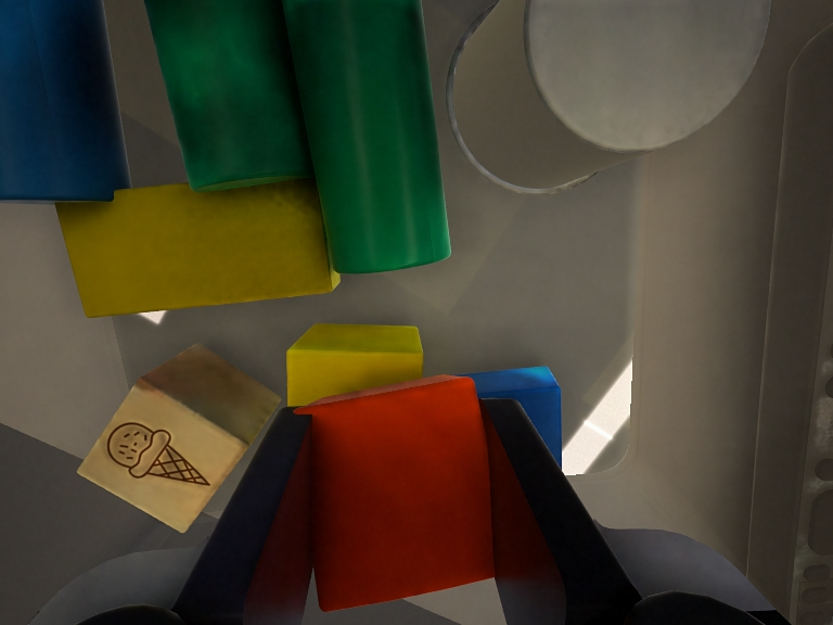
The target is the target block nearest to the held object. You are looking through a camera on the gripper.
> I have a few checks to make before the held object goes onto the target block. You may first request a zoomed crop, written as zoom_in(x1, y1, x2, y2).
zoom_in(210, 220, 600, 610)
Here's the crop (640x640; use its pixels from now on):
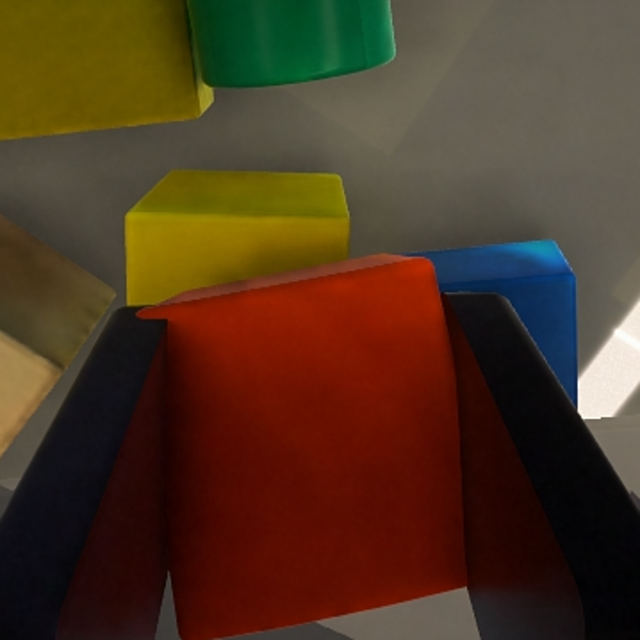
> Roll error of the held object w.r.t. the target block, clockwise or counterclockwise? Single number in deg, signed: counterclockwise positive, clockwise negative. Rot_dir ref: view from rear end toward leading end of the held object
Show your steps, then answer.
Across its leading end, its midline runs from (196, 407) to (411, 364)
Matched to the target block, that would run from (194, 383) to (413, 388)
So it's rolled about 12° counterclockwise
Final answer: 12
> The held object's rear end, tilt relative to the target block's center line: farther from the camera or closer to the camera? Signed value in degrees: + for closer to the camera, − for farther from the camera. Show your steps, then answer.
If it were straight, the held object would be seen about 31° from end-on
It's seen about 10° from end-on
Its rear end leans 31 - 10 = 21° closer to the camera, so its leading end points farther from the camera
Final answer: 21
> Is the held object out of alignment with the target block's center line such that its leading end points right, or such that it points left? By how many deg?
right, 3°
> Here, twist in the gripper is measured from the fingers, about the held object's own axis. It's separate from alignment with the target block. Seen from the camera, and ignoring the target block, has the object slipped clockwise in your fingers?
No
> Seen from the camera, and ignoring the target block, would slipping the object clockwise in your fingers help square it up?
Yes
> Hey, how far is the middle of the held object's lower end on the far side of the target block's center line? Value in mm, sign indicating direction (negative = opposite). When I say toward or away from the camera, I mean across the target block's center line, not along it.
4.8
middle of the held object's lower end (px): (304, 385)
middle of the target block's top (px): (236, 318)
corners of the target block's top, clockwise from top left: (122, 213), (350, 220), (341, 416), (127, 412)
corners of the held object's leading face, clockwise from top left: (178, 291), (389, 251), (434, 482), (214, 529)
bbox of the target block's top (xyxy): [122, 213, 350, 416]
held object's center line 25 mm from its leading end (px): (300, 433)
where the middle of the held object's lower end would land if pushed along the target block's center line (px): (305, 357)
